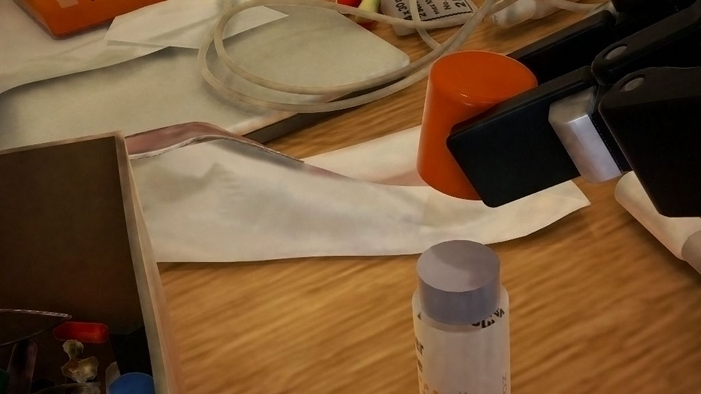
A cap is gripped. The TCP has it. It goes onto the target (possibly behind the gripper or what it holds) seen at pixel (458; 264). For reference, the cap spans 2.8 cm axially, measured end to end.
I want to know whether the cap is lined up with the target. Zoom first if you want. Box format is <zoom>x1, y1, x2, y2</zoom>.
<zoom>290, 0, 680, 390</zoom>
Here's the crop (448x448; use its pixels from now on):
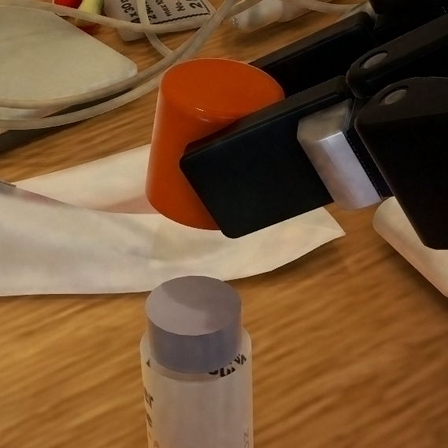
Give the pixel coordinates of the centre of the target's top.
[192, 304]
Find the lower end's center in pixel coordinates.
[204, 195]
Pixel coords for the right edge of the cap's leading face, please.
[264, 201]
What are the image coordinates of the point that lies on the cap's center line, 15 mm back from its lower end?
[214, 137]
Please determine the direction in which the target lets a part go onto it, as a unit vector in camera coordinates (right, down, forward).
[0.10, 0.82, 0.56]
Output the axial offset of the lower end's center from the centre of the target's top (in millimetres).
20
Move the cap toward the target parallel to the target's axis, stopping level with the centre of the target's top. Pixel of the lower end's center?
[207, 269]
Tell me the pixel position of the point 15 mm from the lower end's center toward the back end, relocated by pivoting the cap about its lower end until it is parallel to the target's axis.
[202, 136]
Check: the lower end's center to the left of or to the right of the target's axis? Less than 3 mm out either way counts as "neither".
Right
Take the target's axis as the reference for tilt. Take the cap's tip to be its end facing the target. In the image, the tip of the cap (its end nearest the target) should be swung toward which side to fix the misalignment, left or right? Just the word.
right
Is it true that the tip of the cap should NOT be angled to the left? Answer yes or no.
yes
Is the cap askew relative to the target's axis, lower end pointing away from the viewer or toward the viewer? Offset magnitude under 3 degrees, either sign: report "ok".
ok
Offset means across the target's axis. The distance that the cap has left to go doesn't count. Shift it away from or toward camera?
Toward
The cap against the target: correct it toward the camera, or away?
toward the camera
